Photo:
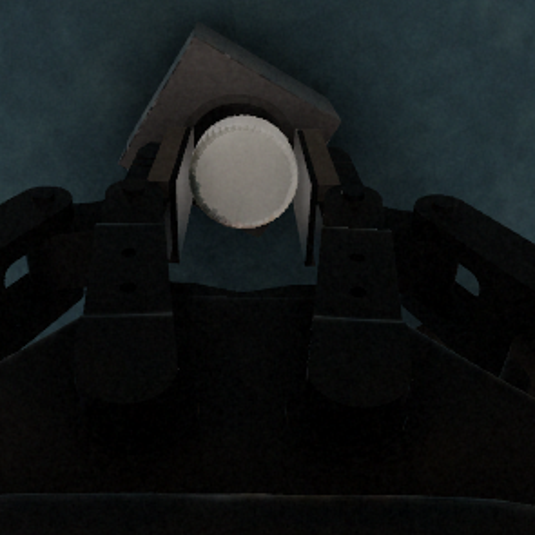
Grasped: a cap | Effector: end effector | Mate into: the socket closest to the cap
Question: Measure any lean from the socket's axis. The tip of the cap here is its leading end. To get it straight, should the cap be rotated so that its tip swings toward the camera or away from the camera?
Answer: Toward the camera
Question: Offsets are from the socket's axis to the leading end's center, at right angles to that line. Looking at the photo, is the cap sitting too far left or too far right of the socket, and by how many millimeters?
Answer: Too far right, 1.4 mm
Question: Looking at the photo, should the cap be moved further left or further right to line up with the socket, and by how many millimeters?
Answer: Further left, 1.4 mm
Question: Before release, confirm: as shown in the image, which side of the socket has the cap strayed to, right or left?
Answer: Right
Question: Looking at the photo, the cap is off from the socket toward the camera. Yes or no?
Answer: No
